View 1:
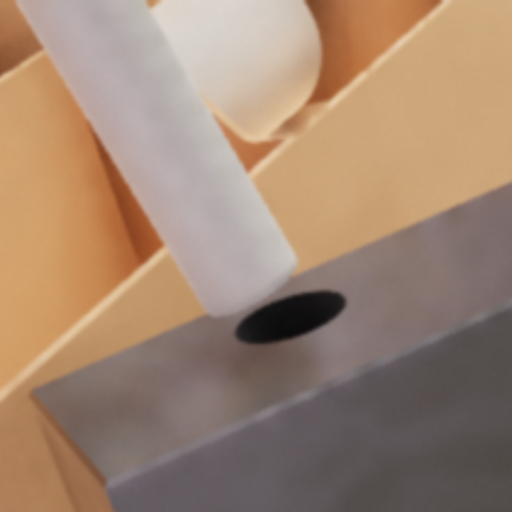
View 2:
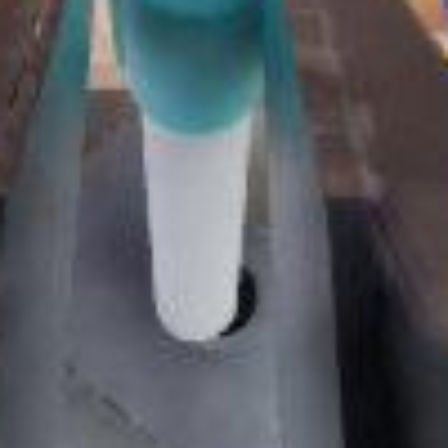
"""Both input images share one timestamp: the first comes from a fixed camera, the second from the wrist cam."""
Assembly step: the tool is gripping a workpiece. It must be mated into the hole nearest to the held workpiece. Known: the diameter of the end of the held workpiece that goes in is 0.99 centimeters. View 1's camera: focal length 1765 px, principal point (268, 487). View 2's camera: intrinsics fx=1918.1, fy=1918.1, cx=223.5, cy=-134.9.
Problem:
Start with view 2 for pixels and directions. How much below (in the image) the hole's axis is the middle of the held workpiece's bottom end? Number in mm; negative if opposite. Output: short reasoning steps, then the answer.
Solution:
Leading end at (196, 303), hole at (222, 305)
Gap along the axis ≈ 4.2 mm
Pushed straight in, it lands at (195, 302)
Its miss has a component of 3.4 px up in the image
Scale that way ≈ 8.13 px/mm
Offset = 3.4 / 8.13 = 0.4 mm
Final answer: -0.4
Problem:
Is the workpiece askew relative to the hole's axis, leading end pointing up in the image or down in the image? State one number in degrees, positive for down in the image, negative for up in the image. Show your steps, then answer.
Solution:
Leading end at (196, 303)
50 mm back along its center line: (196, 180)
If it were straight, that would be at (197, 318)
The difference has a component of 138.2 px up in the image
At about 10.23 px/mm, that's 138.2 / 10.23 = 13.5 mm
Its back end leans asin(13.5 / 50) = 16° that way, so its leading end points down in the image
Final answer: 16
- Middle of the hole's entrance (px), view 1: (290, 316)
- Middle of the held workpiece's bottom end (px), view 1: (257, 293)
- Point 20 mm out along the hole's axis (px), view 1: (227, 121)
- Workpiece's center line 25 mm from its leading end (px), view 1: (116, 60)
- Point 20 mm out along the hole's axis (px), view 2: (225, 311)
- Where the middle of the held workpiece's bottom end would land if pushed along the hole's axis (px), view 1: (269, 333)
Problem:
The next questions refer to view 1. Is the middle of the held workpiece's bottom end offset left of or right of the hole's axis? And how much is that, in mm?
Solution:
Left, 2.3 mm
